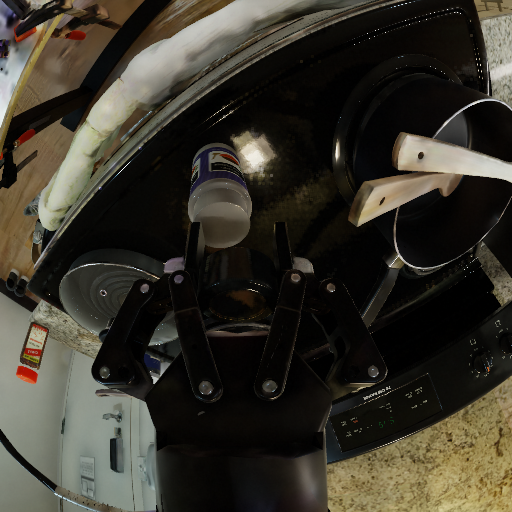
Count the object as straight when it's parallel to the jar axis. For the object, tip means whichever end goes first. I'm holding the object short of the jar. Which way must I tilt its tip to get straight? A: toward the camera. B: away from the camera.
B
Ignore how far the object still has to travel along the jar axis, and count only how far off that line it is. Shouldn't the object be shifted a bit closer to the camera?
Yes
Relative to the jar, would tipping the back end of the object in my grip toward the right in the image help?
Yes
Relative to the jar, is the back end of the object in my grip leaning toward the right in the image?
No
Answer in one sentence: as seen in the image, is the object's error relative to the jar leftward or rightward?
Its error is rightward.
